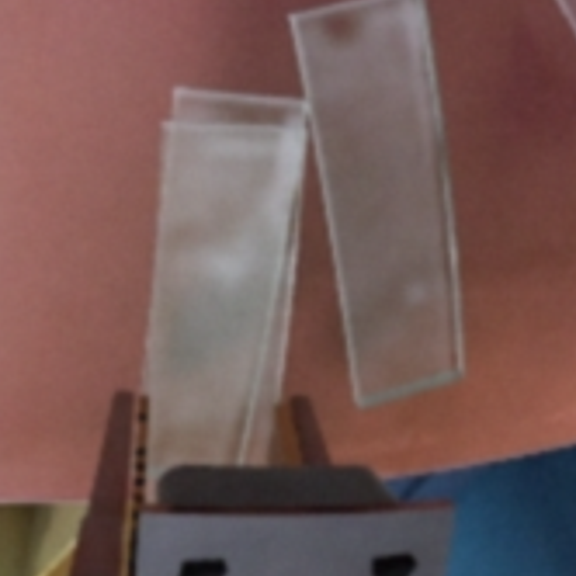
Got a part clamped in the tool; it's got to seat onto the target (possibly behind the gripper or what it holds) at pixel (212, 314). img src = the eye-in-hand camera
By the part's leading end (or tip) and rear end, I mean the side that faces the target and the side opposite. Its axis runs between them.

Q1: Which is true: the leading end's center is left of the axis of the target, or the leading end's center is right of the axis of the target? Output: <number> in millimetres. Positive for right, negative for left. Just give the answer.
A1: -0.8
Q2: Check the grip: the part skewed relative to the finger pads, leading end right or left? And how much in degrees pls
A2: Unclear from this view: somewhere between 19° left and 23° right. I'd look again from closer, or from another side.
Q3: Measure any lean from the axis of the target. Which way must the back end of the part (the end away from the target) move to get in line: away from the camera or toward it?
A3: Away from the camera
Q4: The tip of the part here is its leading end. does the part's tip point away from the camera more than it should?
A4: yes
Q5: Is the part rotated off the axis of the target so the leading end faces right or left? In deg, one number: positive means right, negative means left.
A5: 1
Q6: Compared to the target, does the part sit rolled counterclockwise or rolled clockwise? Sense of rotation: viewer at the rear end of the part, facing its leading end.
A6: Counterclockwise
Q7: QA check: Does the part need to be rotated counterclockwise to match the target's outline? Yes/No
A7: No
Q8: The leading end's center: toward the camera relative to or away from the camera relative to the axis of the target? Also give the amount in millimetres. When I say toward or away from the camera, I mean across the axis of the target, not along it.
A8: Away, 4.4 mm
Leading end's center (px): (216, 354)
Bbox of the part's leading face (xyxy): [139, 120, 303, 533]
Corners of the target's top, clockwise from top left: (174, 90), (311, 102), (239, 481), (130, 476)
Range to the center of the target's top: 15.9 cm
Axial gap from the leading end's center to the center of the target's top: 8.2 mm
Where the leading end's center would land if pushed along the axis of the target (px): (212, 333)
